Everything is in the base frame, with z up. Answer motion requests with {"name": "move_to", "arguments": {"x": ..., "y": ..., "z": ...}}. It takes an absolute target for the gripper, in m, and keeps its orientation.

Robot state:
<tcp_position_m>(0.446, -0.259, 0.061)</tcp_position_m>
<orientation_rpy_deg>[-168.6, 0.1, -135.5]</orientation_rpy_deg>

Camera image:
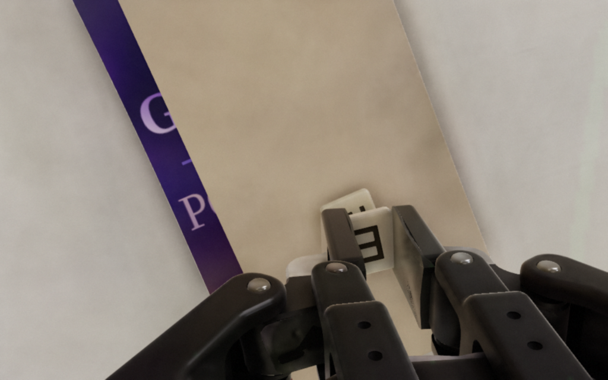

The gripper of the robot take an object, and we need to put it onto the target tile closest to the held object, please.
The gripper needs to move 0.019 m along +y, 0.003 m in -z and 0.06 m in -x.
{"name": "move_to", "arguments": {"x": 0.386, "y": -0.240, "z": 0.058}}
